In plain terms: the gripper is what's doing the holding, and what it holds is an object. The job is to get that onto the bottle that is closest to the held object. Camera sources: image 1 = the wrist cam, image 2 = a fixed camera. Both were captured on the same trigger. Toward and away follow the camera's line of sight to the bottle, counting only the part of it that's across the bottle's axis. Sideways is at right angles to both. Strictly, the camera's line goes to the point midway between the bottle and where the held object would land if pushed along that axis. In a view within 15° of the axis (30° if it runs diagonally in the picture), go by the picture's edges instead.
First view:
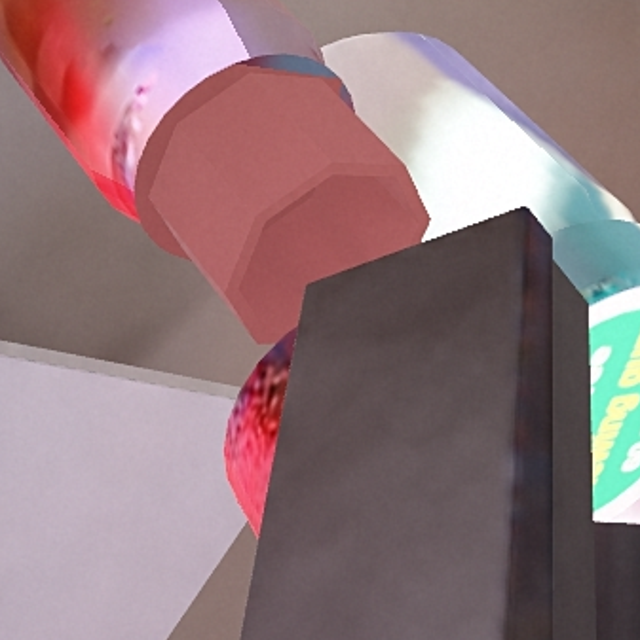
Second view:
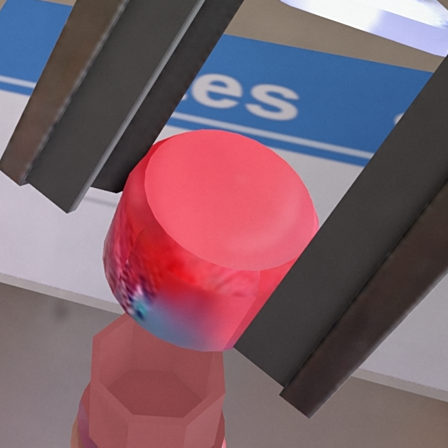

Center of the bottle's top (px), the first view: (331, 255)
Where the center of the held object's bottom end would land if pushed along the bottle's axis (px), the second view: (181, 336)
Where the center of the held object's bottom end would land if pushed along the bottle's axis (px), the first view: (277, 302)
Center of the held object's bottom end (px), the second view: (191, 269)
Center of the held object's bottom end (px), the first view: (370, 416)
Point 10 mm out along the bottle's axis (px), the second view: (161, 329)
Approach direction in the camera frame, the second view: [0.02, 0.74, 0.68]
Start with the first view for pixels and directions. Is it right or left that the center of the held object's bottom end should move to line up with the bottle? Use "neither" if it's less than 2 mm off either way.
Right
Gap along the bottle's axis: 18.5 mm
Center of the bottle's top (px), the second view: (157, 363)
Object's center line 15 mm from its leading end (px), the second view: (220, 213)
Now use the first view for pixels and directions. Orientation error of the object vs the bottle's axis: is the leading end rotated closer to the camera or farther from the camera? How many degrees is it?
11° farther
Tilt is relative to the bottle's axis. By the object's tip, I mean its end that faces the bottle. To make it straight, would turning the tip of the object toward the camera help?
Yes
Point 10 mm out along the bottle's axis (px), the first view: (381, 313)
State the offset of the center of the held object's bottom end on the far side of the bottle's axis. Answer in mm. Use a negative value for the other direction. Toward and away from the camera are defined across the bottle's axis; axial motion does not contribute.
0.3
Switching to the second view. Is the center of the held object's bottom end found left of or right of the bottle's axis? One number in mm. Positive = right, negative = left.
3.5
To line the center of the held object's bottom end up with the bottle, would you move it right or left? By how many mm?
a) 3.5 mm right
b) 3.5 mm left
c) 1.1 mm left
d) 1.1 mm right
b
